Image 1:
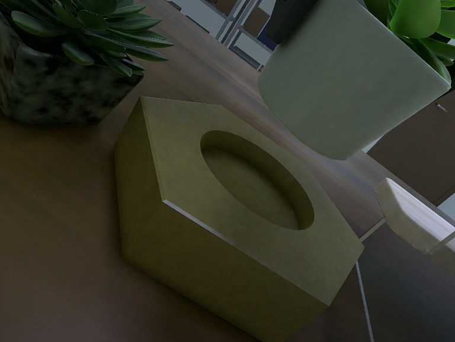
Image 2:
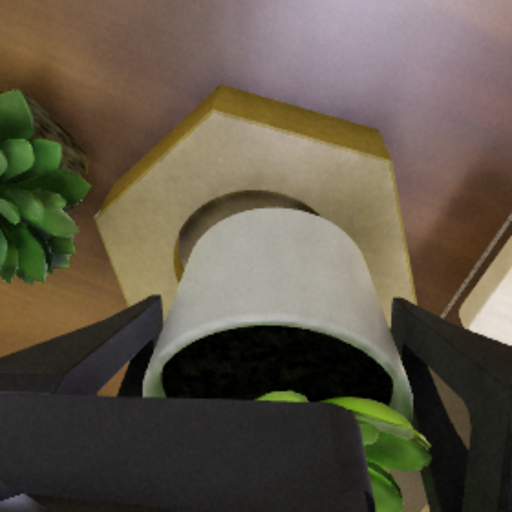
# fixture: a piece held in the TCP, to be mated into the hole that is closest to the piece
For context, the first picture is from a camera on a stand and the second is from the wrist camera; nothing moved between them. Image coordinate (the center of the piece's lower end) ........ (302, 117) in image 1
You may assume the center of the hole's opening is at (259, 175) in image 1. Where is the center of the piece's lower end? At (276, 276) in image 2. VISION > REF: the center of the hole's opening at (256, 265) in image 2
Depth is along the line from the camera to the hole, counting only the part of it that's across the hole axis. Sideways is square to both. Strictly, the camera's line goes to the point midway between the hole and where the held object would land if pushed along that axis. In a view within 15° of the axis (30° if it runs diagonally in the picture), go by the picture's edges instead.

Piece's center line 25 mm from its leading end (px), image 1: (339, 77)
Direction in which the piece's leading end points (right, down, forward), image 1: [-0.56, 0.63, 0.54]
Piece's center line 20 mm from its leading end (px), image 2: (275, 322)
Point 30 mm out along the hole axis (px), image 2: (253, 315)
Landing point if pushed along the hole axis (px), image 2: (276, 228)
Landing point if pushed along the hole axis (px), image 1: (265, 162)
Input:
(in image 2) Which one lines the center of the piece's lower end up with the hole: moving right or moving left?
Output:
Left
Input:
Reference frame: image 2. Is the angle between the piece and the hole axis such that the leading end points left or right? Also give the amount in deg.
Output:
0°
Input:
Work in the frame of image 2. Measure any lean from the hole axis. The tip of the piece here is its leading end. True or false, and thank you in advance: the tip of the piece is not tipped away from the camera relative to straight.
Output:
True
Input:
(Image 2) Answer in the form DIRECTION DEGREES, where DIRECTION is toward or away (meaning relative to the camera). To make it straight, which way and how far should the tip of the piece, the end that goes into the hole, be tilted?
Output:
away 8
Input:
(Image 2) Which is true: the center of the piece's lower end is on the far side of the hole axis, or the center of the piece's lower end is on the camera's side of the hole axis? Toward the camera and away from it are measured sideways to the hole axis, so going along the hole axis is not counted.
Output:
Camera's side
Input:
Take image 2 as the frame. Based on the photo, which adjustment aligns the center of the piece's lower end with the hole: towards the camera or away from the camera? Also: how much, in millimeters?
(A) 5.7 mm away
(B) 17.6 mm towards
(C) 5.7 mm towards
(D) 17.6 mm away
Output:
D
